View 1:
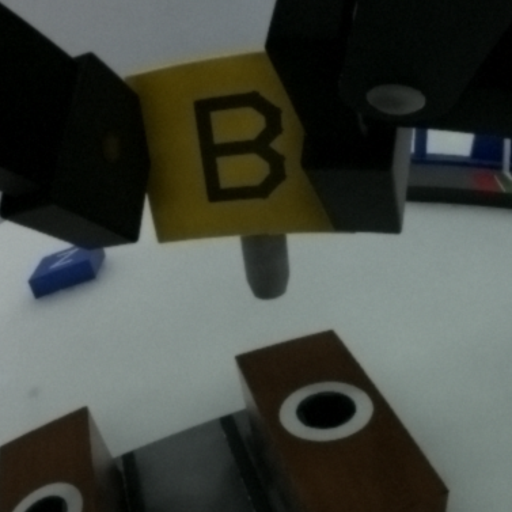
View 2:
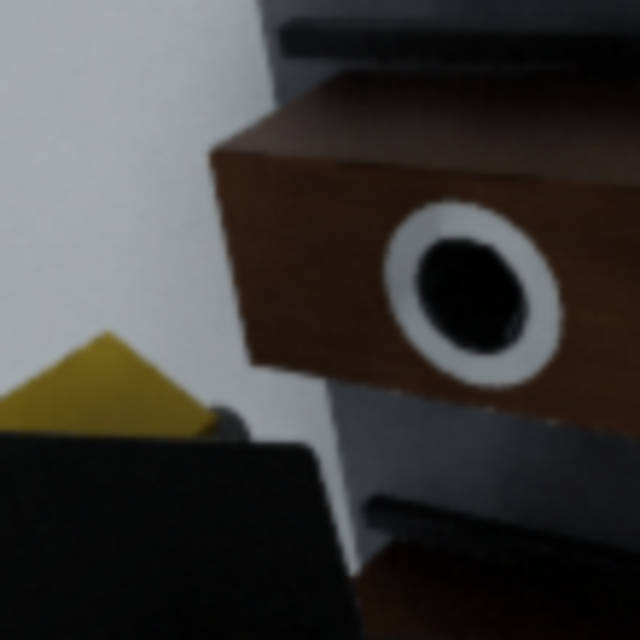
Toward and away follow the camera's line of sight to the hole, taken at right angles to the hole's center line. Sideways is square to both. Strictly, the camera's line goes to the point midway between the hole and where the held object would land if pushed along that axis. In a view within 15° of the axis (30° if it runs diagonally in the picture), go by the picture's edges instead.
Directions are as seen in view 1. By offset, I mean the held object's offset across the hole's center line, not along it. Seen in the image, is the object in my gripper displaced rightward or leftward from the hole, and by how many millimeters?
Leftward, 6.0 mm
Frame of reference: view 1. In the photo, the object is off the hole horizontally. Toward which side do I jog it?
The right side
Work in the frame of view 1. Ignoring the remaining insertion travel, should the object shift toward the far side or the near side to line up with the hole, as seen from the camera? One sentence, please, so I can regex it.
It should shift toward the near side.
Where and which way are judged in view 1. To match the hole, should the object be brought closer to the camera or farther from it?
Closer
